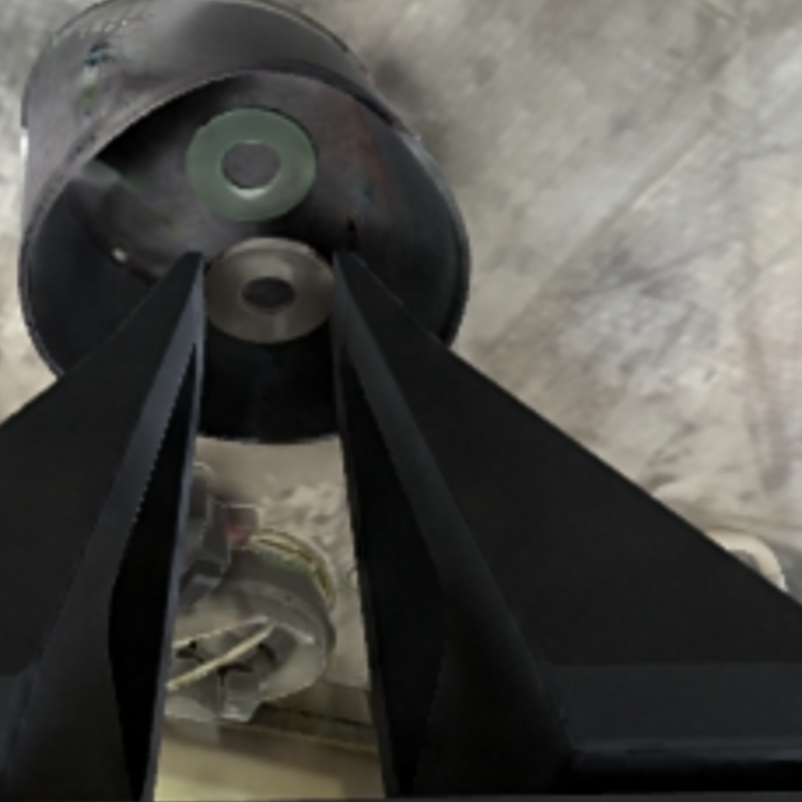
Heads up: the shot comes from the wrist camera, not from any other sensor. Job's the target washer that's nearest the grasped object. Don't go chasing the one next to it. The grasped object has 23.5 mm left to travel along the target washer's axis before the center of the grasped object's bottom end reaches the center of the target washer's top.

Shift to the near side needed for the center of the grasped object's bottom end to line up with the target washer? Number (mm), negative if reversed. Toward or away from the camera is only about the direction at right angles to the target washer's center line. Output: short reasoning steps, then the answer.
Leading end at [267, 287], target washer at [252, 167]
Gap along the axis ≈ 23.5 mm
Pushed straight on, it lands at [264, 207]
Its miss has a component of 39.8 px to the far side
Scale that way ≈ 4.15 px/mm
Offset = 39.8 / 4.15 = 9.6 mm
=> 9.6
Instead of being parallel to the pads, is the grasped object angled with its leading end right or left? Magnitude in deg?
Hard to tell from this view: probably between 33° left and 37° right. A closer look or another angle would help.
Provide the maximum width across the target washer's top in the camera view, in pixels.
133
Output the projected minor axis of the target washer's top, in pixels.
113
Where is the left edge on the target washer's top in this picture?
[185, 169]
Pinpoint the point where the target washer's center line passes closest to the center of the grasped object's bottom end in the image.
[253, 243]
